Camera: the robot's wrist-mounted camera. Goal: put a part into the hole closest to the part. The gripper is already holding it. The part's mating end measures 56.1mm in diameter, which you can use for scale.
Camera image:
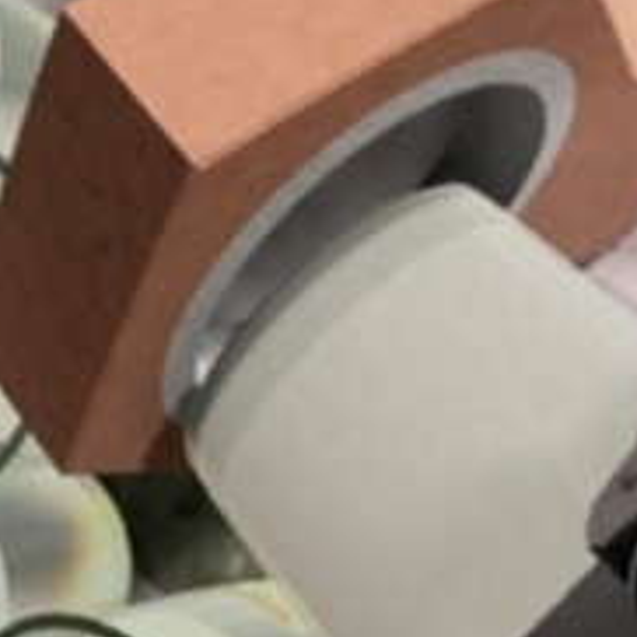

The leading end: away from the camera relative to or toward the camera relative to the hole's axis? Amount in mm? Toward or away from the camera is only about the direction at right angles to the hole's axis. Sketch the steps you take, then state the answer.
Leading end at [331, 324], hole at [379, 253]
Gap along the axis ≈ 2.2 mm
Pushed straight in, it lands at [321, 313]
Its miss has a component of 6.3 px away from the camera
Scale that way ≈ 2.55 px/mm
Offset = 6.3 / 2.55 = 2.5 mm
So: 2.5 mm away
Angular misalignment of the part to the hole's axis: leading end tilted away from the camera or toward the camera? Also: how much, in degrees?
1° toward
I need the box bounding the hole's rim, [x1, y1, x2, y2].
[196, 82, 547, 406]
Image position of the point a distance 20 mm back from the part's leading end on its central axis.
[431, 430]
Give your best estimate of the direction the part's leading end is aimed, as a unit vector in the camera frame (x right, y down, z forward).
[-0.69, -0.71, 0.12]
